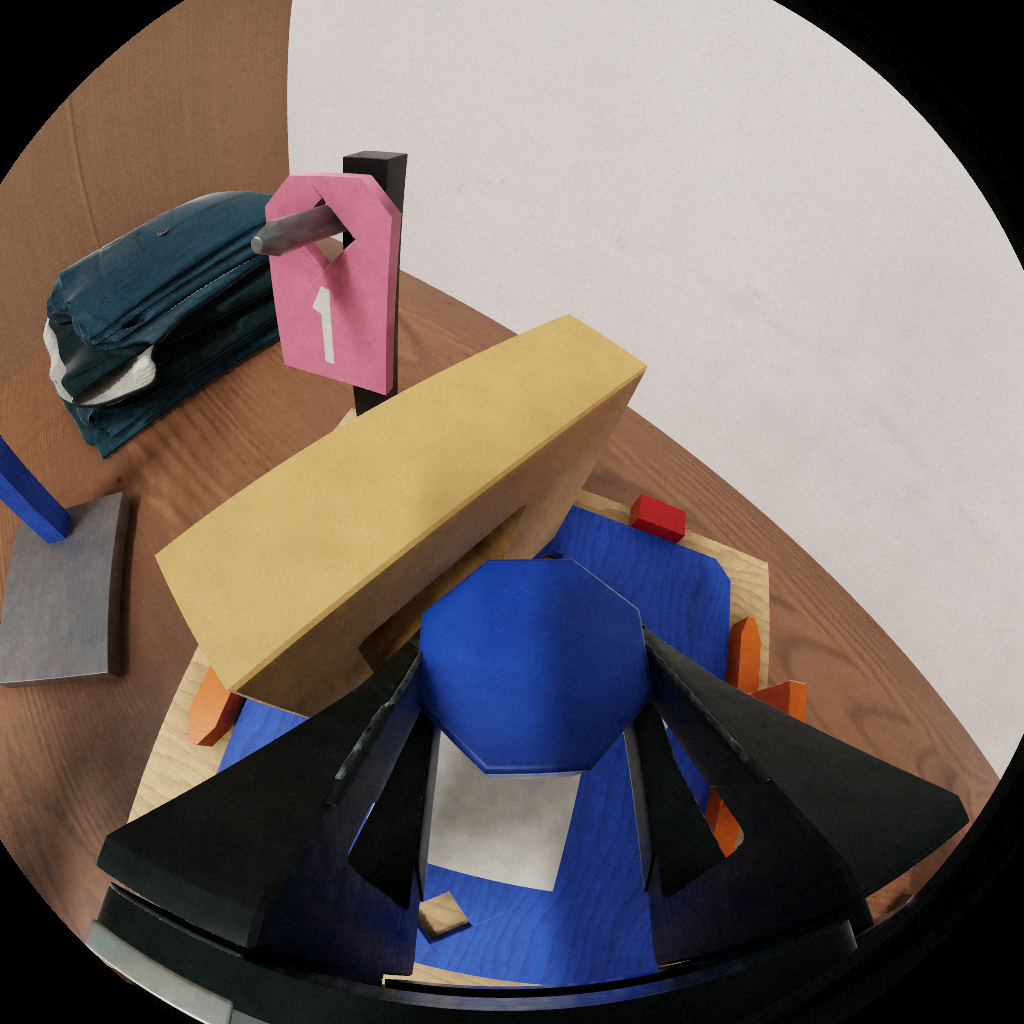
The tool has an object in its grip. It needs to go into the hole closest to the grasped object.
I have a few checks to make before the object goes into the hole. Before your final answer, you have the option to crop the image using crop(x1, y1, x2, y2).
crop(260, 440, 680, 860)
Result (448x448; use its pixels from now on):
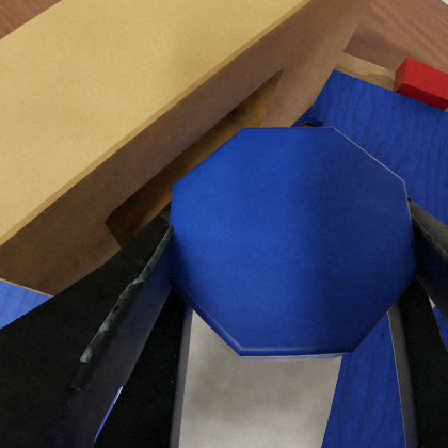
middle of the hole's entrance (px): x=198, y=164
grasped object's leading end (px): x=214, y=181
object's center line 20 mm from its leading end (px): x=282, y=243
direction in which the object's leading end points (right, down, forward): [-0.72, -0.55, 0.43]
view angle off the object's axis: 68 degrees
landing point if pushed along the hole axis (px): x=198, y=164
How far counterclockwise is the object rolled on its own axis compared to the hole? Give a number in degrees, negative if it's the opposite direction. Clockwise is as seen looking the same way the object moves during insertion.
3
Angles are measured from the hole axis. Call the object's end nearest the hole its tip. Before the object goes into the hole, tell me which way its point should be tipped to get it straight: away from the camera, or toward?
Toward
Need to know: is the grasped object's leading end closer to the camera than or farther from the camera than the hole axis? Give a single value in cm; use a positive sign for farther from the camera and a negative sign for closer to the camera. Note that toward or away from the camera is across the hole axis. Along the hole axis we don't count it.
0.0
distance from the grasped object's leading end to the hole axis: 0.0 cm
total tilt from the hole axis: 12 degrees
